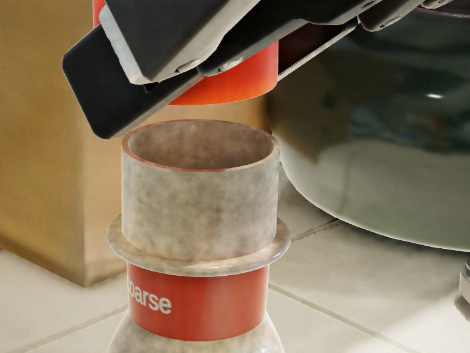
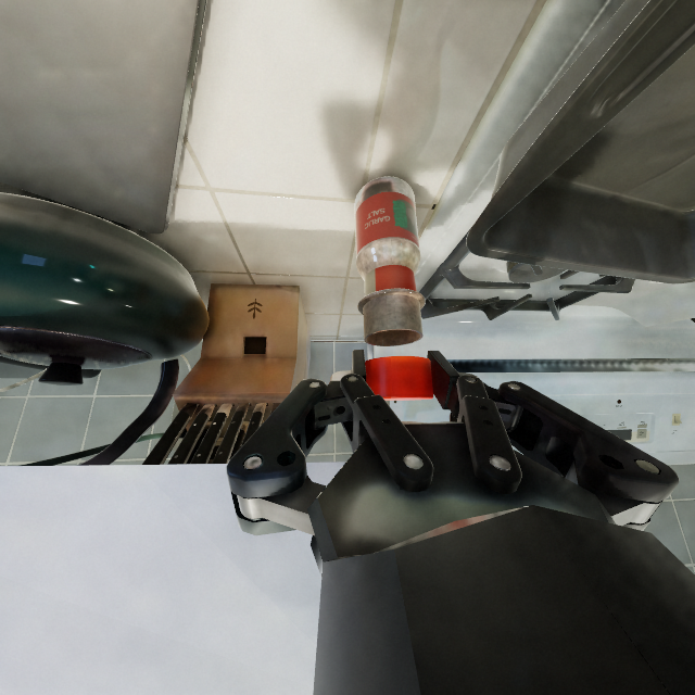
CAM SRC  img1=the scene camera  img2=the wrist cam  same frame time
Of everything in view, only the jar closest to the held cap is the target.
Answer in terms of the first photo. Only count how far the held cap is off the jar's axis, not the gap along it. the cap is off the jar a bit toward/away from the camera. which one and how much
away, 1.1 mm
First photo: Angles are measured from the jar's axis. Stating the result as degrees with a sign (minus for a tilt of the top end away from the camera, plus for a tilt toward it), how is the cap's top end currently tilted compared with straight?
-2°
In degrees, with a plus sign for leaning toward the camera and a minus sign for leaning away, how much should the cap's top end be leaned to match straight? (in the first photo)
+2°
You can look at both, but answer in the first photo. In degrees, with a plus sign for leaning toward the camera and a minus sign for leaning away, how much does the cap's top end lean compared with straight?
-2°
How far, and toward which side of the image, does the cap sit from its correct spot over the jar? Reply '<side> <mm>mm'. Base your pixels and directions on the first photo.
left 3.7mm
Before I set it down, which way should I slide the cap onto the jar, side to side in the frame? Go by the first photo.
Right
